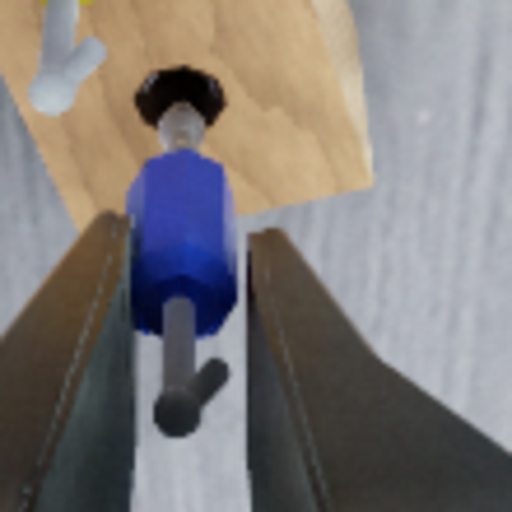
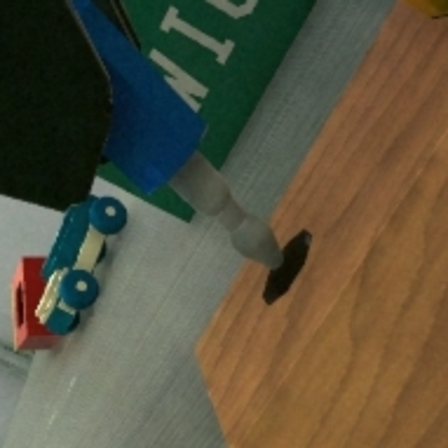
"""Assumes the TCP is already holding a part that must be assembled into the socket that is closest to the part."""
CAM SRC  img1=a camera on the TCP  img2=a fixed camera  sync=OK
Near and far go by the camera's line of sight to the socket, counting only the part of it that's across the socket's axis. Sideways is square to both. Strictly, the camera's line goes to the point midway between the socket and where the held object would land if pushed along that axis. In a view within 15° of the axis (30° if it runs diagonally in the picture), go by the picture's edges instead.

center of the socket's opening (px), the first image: [180, 101]
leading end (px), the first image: [182, 107]
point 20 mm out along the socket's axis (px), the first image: [177, 255]
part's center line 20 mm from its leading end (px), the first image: [180, 212]
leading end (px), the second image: [279, 264]
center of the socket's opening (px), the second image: [286, 267]
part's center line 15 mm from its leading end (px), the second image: [188, 173]
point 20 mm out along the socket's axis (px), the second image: [131, 187]
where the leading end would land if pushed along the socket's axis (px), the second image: [286, 268]
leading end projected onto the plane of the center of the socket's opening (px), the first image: [182, 100]

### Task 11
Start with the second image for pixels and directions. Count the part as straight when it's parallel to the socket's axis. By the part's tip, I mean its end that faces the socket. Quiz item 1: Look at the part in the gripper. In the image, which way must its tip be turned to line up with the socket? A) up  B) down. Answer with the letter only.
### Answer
A

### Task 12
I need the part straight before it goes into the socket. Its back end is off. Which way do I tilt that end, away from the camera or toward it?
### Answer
Away from the camera.
